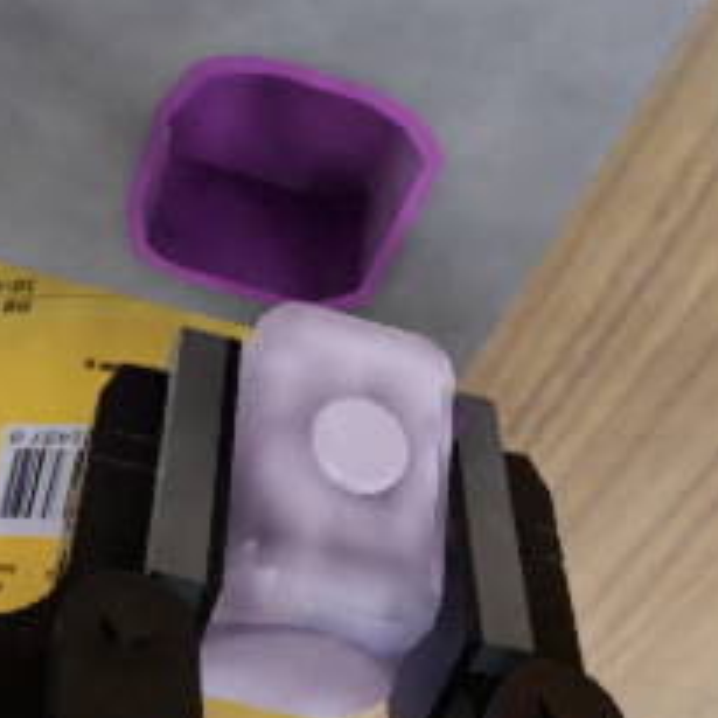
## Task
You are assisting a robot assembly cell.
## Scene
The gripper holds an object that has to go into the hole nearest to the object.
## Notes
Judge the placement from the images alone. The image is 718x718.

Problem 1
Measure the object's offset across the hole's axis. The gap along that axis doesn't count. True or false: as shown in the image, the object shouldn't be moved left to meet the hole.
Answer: False

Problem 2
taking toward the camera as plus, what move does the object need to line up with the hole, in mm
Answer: +2 mm

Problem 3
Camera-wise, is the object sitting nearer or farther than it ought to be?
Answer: farther

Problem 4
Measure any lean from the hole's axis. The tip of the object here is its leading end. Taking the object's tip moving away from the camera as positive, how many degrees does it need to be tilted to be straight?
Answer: 4°

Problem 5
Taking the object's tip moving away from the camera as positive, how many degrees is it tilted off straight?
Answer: -4°

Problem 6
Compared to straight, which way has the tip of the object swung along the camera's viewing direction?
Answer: Toward the camera
